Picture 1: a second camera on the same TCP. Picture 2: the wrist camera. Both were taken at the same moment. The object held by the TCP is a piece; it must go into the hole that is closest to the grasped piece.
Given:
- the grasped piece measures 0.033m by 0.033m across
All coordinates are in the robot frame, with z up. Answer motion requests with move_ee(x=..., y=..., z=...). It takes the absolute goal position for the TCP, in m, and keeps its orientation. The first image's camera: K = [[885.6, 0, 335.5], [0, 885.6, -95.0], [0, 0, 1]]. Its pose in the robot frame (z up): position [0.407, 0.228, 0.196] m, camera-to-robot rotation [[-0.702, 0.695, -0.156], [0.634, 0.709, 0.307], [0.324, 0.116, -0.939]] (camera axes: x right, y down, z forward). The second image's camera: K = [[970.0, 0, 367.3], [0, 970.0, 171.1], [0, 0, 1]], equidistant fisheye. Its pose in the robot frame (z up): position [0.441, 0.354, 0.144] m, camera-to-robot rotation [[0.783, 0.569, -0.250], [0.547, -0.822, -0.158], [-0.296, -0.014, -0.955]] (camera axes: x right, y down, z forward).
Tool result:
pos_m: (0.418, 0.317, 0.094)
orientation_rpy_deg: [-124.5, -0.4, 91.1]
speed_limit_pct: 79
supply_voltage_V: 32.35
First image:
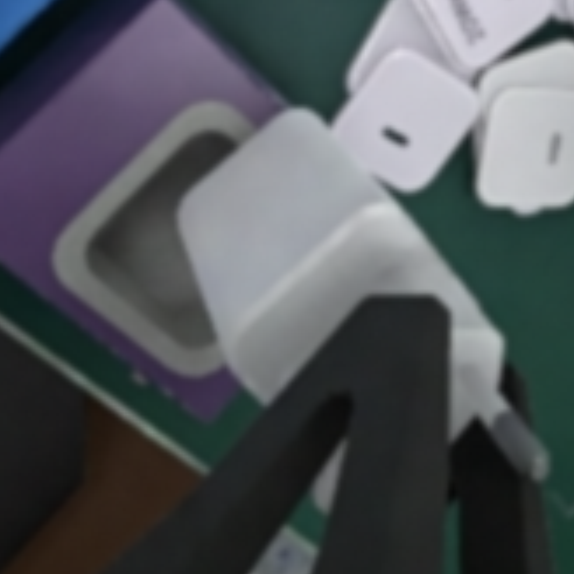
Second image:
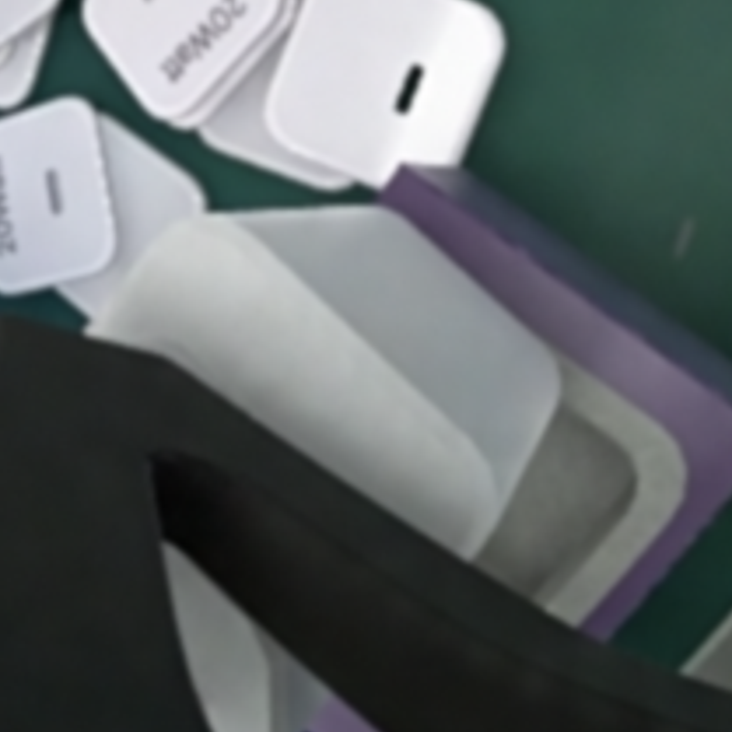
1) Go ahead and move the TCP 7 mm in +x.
move_ee(x=0.425, y=0.317, z=0.094)
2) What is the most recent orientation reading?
[-124.5, -0.4, 91.1]
